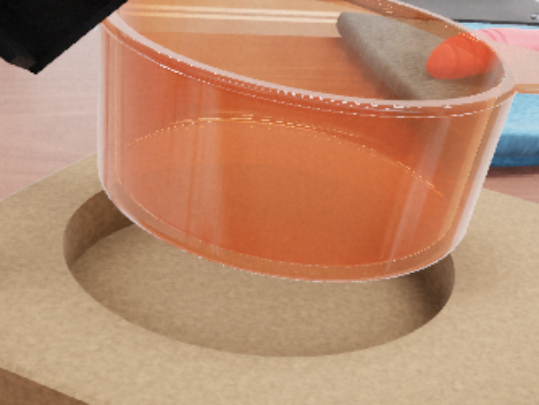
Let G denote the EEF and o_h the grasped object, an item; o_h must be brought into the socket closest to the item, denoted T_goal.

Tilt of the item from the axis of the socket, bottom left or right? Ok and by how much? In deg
left, 3°
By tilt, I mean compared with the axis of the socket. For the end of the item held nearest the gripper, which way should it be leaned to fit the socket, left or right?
left
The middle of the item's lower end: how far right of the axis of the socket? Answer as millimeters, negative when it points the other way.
3.5
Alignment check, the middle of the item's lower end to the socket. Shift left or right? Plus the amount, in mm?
left, 3.5 mm
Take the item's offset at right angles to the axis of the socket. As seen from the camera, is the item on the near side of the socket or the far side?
far
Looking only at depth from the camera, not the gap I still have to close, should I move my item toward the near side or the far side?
Toward the near side.
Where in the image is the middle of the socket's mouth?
(263, 243)
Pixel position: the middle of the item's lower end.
(285, 192)
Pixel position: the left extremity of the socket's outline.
(68, 221)
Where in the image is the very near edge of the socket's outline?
(249, 354)
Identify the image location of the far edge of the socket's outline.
(273, 166)
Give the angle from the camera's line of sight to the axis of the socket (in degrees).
62°
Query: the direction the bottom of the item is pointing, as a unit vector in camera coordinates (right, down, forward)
[-0.18, 0.87, 0.45]
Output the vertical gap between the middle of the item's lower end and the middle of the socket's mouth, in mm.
11.5 mm
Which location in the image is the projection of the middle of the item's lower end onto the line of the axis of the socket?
(268, 197)
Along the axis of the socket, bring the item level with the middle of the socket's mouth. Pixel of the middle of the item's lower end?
(279, 237)
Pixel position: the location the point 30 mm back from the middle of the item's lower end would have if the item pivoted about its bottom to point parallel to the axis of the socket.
(300, 63)
